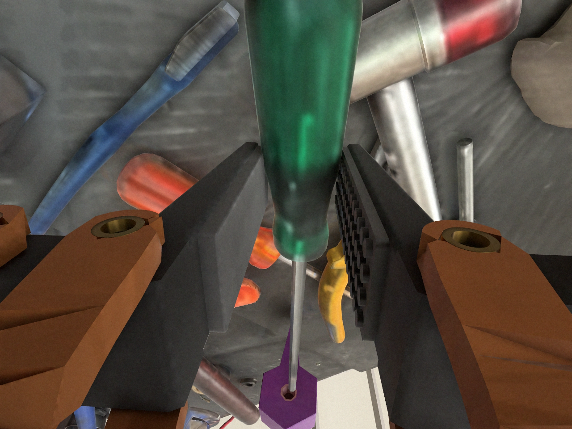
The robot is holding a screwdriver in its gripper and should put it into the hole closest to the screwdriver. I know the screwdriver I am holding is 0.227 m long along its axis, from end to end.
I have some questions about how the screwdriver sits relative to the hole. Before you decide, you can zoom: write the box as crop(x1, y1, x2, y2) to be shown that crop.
crop(240, 329, 340, 429)
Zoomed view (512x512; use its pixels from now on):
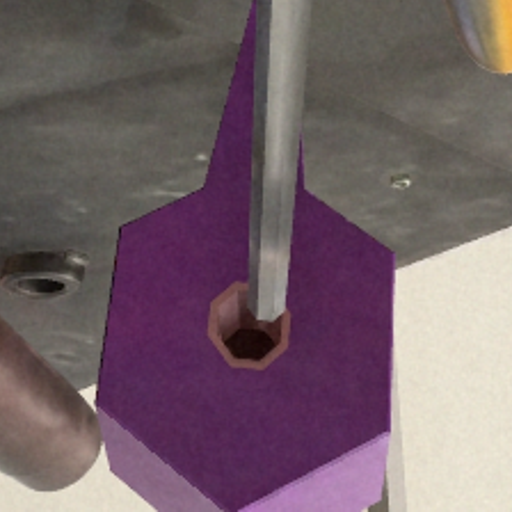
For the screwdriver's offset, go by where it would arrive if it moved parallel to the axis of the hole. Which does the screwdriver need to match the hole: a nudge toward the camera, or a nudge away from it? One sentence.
It needs a nudge away from the camera.
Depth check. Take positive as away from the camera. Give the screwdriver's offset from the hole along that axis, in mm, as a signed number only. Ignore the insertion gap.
-5
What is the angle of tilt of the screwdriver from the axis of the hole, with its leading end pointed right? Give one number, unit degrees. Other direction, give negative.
-0.6
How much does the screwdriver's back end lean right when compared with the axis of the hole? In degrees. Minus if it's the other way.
0.6
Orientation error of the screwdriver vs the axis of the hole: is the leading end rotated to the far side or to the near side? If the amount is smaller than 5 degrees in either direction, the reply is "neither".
neither
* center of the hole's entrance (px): x=249, y=324
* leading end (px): x=266, y=303
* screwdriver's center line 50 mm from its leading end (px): x=268, y=111
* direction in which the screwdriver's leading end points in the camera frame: [0.01, 0.77, 0.64]
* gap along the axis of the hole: 22 mm
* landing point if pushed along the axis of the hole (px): x=267, y=361
